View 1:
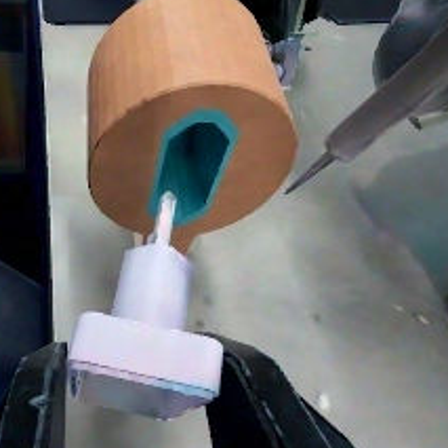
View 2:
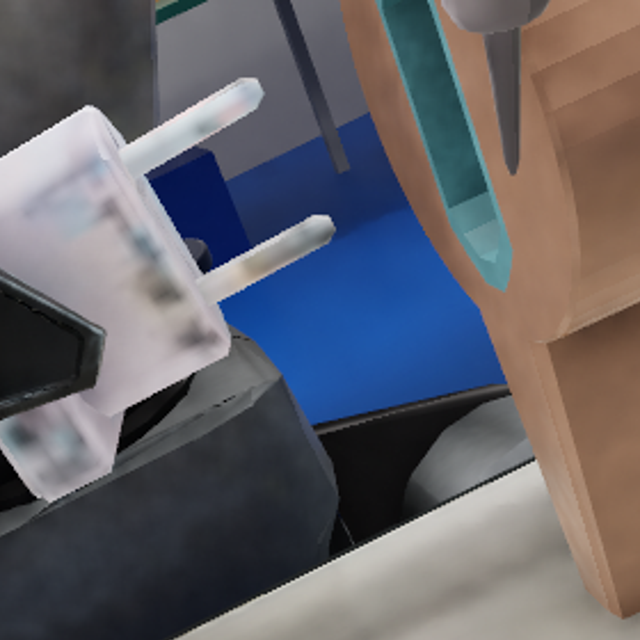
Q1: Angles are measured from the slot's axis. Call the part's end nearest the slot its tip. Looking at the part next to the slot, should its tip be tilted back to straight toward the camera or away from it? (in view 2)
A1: Its tip should be tilted back away from the camera.
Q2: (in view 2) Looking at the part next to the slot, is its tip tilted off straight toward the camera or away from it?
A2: Its tip is tilted off toward the camera.
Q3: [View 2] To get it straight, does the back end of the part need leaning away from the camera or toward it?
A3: Toward the camera
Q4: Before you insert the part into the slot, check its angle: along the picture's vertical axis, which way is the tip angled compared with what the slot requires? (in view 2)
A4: Up
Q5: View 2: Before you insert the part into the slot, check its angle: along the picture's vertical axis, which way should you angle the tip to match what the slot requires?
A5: Down
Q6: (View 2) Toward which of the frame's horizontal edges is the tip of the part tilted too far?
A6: Toward the top edge
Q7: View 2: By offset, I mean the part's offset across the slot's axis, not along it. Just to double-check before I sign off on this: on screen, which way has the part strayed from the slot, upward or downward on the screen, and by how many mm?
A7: Upward, 2.7 mm
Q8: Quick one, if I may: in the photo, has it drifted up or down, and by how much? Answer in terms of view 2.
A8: Up, 2.7 mm
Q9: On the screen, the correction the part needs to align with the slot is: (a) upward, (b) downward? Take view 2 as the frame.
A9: (b) downward
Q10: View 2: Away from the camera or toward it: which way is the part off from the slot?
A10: away
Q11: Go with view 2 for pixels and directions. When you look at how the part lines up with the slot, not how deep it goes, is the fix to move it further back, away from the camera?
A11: No
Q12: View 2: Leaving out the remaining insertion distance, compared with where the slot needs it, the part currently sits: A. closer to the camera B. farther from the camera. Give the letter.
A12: B
